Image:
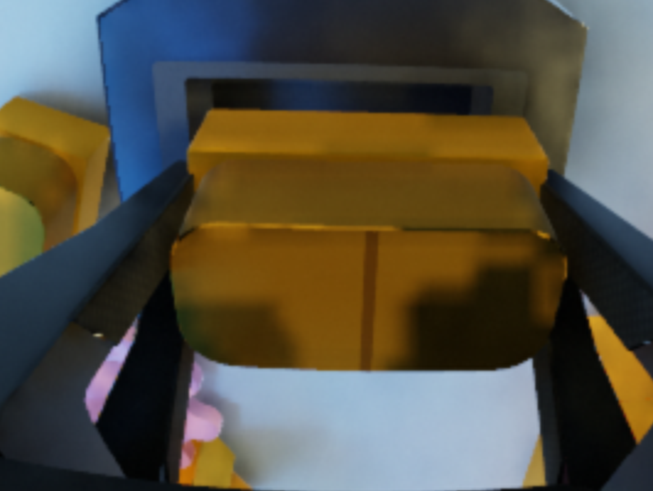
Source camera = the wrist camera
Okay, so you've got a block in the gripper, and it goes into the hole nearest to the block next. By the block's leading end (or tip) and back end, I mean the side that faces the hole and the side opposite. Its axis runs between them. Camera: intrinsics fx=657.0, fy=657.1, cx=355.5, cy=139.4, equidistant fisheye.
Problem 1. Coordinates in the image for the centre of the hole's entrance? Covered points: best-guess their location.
(337, 151)
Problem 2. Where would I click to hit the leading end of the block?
(365, 182)
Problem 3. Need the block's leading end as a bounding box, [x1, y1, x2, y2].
[207, 108, 526, 247]
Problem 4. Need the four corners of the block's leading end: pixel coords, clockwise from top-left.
(207, 108), (526, 116), (505, 247), (217, 241)
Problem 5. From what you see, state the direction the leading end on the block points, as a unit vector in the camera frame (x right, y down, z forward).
[0.00, -0.42, 0.91]
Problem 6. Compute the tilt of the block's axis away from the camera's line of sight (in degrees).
28.4
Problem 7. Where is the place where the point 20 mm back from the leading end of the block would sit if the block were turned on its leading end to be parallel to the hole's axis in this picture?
(365, 237)
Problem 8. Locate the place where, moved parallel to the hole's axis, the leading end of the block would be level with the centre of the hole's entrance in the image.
(365, 165)
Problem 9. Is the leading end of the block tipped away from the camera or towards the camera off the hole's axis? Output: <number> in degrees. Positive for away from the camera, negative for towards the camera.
+0.5
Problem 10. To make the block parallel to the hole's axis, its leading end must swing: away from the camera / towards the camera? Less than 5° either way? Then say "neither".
neither
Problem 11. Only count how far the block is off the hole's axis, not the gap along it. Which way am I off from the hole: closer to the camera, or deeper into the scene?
Deeper into the scene.
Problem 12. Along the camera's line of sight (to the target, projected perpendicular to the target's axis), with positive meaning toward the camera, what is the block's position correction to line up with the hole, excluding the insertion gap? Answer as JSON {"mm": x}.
{"mm": 2.9}
